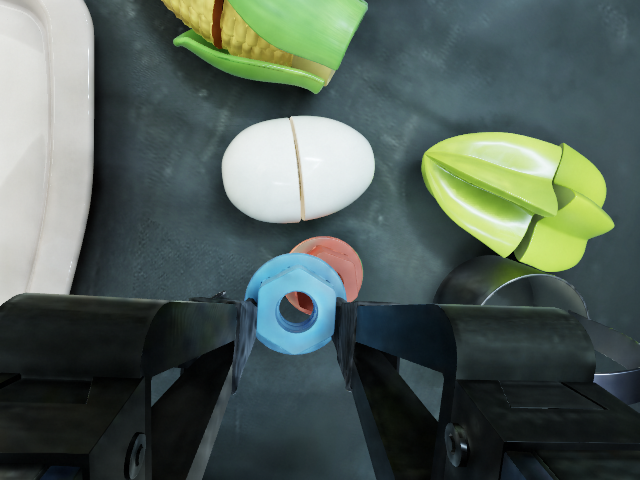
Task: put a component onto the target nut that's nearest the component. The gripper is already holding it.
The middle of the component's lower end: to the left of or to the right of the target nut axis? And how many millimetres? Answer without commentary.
13 mm left
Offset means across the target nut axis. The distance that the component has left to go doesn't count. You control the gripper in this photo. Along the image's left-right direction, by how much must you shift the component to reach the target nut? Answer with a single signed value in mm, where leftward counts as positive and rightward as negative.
-13 mm
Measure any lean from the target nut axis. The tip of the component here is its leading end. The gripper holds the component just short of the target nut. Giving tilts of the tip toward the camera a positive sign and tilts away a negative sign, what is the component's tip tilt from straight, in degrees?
-9.3°
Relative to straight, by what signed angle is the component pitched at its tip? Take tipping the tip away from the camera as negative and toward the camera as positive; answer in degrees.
-9.3°
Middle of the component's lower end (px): (296, 303)
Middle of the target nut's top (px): (327, 285)
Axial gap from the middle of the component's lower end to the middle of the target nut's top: 17 mm
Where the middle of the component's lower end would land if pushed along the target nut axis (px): (292, 287)
